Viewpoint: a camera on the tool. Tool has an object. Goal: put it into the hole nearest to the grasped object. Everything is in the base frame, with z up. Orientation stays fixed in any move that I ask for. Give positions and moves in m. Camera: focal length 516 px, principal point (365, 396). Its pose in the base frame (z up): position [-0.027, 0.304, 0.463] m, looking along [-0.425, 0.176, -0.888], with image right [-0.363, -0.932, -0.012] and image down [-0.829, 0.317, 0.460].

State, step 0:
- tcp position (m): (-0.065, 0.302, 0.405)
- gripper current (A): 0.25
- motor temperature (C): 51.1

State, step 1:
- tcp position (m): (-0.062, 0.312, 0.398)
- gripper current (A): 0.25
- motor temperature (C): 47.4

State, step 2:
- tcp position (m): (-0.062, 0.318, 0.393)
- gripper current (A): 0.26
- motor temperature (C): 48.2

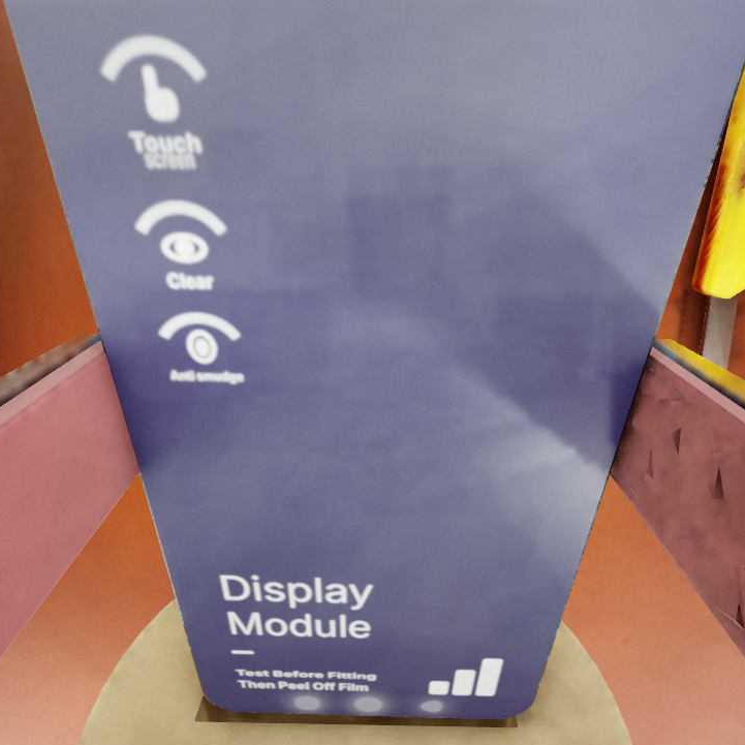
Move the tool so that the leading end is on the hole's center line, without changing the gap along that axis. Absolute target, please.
(-0.061, 0.320, 0.393)

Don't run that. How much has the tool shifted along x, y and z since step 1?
(0.000, 0.006, -0.005)
